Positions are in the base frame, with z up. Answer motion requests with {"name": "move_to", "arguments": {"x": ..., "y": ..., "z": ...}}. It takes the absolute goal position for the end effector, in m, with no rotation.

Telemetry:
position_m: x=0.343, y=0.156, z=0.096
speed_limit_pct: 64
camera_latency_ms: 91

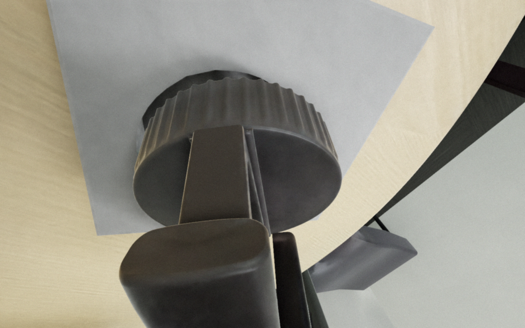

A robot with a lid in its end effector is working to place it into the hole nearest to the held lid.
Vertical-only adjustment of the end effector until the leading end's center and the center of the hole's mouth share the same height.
{"name": "move_to", "arguments": {"x": 0.343, "y": 0.156, "z": 0.083}}
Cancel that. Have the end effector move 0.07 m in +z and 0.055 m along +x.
{"name": "move_to", "arguments": {"x": 0.398, "y": 0.156, "z": 0.166}}
